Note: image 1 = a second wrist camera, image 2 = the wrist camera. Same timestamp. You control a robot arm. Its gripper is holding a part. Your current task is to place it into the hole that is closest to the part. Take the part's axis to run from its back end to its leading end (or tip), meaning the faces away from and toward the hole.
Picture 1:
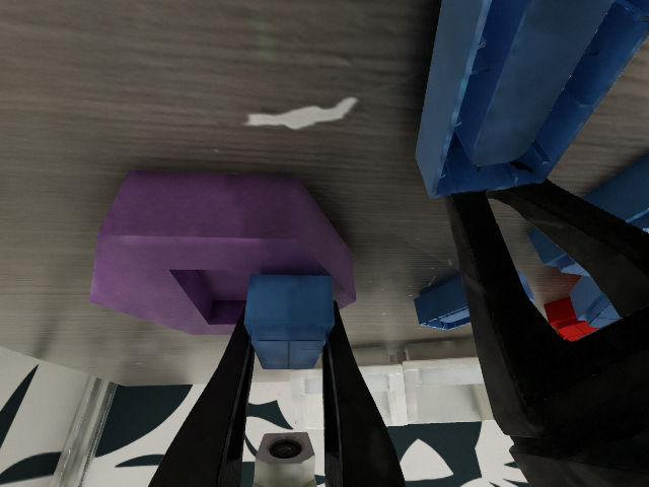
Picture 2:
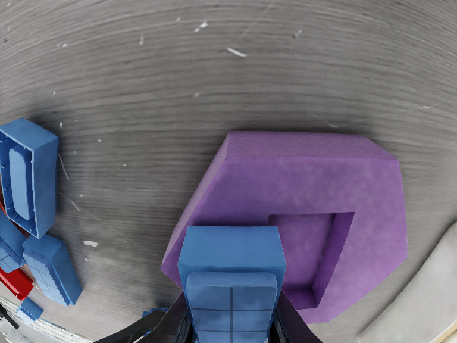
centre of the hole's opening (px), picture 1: (229, 302)
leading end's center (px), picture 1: (290, 304)
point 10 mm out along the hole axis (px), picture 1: (226, 322)
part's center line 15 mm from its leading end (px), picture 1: (289, 336)
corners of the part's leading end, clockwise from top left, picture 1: (249, 273), (332, 275), (317, 324), (262, 324)
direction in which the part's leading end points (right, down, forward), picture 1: [-0.03, -0.84, 0.54]
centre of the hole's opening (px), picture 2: (299, 273)
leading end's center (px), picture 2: (232, 282)
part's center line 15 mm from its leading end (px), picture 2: (231, 311)
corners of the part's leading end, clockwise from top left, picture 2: (187, 225), (277, 225), (262, 317), (202, 316)
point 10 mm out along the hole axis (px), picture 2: (303, 291)
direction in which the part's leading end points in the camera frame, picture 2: [0.03, -0.41, 0.91]
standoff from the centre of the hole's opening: 2.3 mm
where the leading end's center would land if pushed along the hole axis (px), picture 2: (232, 278)
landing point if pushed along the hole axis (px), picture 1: (290, 300)
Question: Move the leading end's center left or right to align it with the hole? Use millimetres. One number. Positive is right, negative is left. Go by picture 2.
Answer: 29.6
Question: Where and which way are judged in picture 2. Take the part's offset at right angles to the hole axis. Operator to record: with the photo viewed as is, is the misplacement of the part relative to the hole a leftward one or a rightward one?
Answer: Leftward
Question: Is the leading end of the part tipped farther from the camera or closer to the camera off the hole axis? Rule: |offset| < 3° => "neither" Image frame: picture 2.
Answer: neither
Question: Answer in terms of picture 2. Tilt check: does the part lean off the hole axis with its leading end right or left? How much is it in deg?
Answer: 1° left
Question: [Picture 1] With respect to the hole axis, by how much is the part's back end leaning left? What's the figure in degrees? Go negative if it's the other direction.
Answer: 1
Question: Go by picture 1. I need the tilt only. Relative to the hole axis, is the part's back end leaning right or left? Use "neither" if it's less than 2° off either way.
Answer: neither
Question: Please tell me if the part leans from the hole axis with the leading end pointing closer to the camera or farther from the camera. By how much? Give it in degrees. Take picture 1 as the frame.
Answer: 1° closer
